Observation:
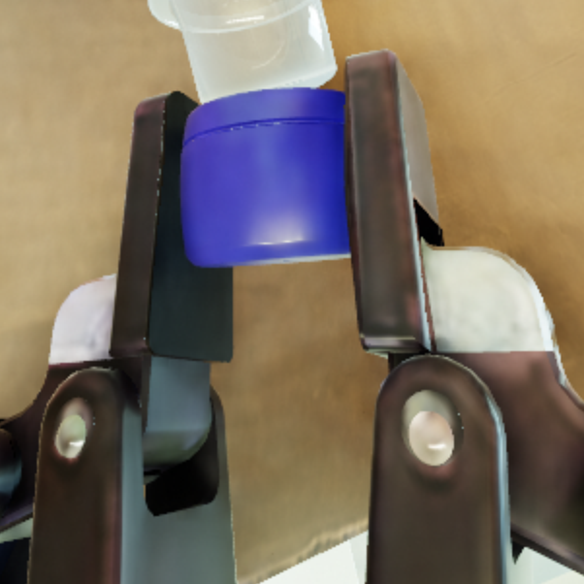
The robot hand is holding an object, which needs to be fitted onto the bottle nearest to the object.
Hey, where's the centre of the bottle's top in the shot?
(269,86)
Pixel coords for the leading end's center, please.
(277,113)
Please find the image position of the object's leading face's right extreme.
(368,105)
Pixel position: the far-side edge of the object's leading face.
(282,133)
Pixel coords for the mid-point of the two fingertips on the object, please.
(279,94)
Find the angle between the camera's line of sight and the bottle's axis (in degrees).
72 degrees
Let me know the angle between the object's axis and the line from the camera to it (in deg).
75 degrees
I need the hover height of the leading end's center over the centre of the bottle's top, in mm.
5 mm
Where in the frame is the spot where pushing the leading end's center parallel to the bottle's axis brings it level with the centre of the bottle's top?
(269,82)
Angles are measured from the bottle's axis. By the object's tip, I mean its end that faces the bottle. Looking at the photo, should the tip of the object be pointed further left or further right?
It should be pointed further left.
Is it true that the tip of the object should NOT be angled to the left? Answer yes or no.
no
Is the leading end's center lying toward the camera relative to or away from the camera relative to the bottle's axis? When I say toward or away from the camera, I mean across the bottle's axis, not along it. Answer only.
Toward
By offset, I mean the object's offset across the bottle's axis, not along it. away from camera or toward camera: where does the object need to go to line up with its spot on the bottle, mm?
away from camera, 2 mm
